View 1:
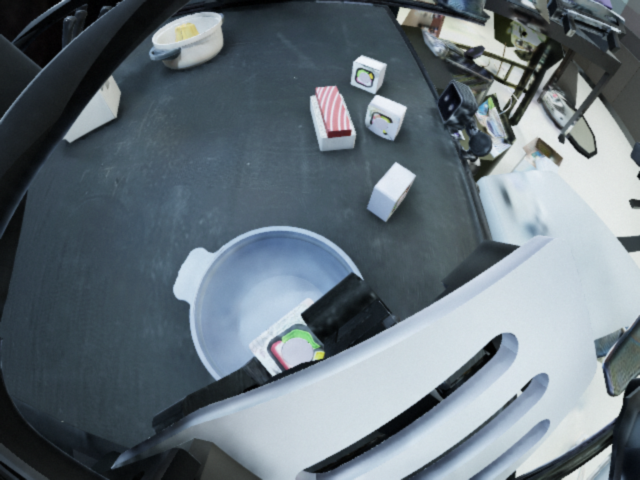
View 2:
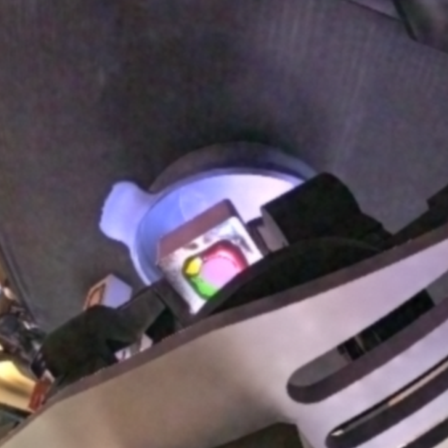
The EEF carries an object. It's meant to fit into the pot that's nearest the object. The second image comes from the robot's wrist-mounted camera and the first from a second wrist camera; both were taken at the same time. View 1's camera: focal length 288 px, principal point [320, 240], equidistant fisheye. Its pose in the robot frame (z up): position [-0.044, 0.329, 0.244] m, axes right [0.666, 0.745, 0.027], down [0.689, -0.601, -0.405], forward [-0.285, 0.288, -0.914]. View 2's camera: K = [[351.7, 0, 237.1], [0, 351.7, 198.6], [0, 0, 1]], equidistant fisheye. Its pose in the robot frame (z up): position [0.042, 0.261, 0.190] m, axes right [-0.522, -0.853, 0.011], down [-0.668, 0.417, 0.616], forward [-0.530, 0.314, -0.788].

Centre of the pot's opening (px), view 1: [277, 311]
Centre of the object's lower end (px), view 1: [303, 341]
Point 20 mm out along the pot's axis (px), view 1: [273, 305]
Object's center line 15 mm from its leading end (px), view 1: [299, 348]
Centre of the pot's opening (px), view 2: [240, 261]
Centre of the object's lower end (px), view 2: [212, 248]
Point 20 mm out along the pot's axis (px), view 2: [240, 291]
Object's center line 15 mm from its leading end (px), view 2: [216, 264]
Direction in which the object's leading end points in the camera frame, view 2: [-0.16, -0.34, 0.93]
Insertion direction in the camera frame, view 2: [-0.01, -0.62, 0.79]
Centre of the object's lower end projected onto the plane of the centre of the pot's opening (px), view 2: [213, 232]
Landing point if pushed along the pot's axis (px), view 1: [303, 342]

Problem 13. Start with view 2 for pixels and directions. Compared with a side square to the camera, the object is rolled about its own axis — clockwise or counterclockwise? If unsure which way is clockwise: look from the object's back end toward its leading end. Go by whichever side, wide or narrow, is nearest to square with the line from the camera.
Counterclockwise

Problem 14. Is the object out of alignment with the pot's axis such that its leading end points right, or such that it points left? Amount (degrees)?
8° left

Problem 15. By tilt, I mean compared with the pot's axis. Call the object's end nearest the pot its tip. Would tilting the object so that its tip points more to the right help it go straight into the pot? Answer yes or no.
yes

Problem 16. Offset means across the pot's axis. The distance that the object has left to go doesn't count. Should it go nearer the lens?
No

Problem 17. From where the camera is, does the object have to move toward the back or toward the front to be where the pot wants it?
back

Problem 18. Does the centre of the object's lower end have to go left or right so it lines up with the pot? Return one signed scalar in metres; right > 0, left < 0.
0.014

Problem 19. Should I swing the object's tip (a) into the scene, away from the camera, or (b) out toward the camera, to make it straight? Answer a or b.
b

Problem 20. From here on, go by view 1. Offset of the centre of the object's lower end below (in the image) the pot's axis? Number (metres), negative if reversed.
0.019
